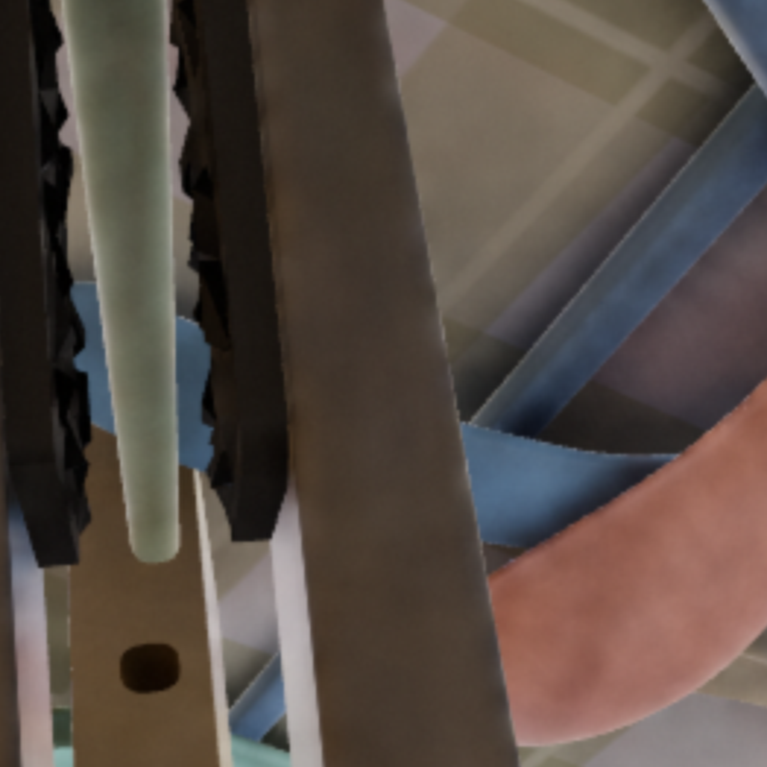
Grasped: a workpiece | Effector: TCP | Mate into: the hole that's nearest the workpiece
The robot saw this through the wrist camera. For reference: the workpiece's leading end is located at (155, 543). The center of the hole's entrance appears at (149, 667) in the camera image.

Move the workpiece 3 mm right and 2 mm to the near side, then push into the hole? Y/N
No. That move goes the wrong way. Swing the workpiece's rear end 21 degrees to the far side, pivoting on its leading end. Move the workpiece 3 mm left and 2 mm to the near side. Then slide it straight in.
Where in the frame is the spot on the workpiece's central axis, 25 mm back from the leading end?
(147, 448)
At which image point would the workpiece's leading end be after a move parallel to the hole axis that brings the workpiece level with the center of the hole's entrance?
(173, 650)
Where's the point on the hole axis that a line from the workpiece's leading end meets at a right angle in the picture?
(130, 560)
